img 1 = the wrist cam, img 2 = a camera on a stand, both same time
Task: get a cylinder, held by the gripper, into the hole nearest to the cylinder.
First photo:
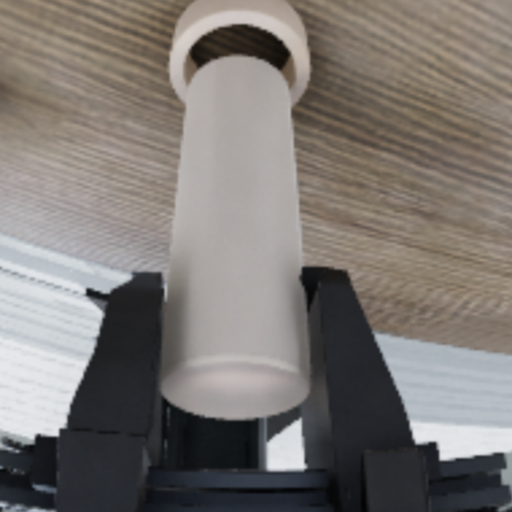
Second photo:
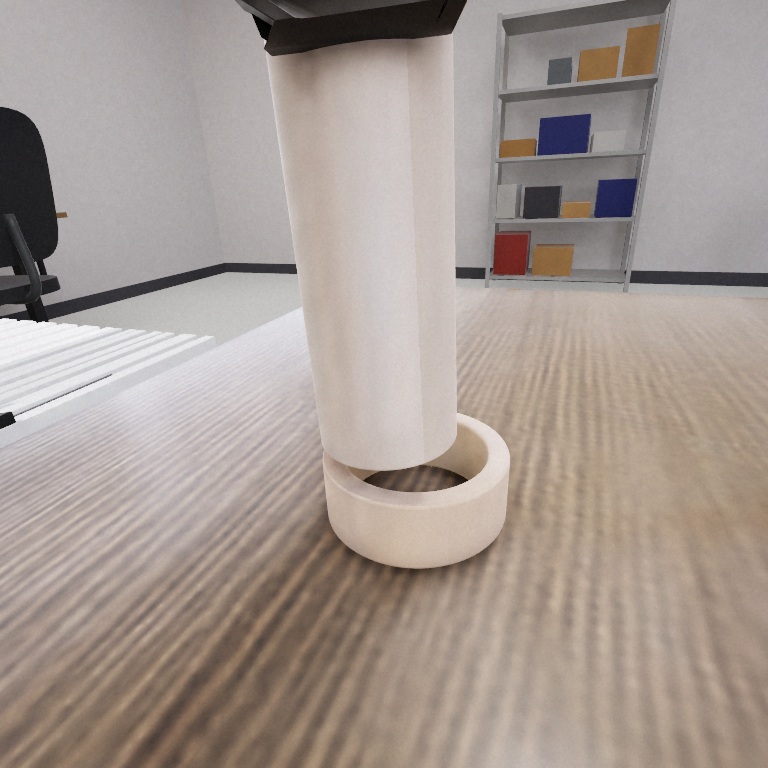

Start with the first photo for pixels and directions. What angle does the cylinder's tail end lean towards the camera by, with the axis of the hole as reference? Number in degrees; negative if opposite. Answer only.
-2
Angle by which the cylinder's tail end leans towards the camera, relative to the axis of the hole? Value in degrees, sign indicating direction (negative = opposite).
-2
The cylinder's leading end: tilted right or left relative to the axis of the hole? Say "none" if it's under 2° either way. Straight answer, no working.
none
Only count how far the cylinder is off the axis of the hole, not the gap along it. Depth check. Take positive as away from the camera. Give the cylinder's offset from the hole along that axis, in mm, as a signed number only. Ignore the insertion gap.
+5.6
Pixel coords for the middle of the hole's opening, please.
(239, 72)
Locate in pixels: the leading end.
(238, 96)
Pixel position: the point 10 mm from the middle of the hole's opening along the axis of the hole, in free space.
(239, 93)
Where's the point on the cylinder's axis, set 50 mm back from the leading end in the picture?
(236, 234)
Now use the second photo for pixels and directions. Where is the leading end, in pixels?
(389, 433)
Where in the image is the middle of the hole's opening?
(414, 447)
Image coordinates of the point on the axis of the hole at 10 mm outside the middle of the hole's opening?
(414, 406)
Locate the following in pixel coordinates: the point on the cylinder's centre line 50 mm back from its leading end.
(368, 182)
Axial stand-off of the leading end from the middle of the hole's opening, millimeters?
3.7 mm
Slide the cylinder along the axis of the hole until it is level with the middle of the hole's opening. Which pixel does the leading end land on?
(389, 448)
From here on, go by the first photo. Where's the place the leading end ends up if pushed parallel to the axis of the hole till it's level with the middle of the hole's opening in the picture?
(238, 88)
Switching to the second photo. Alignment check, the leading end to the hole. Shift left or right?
right
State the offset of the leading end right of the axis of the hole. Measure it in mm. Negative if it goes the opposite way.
-5.6
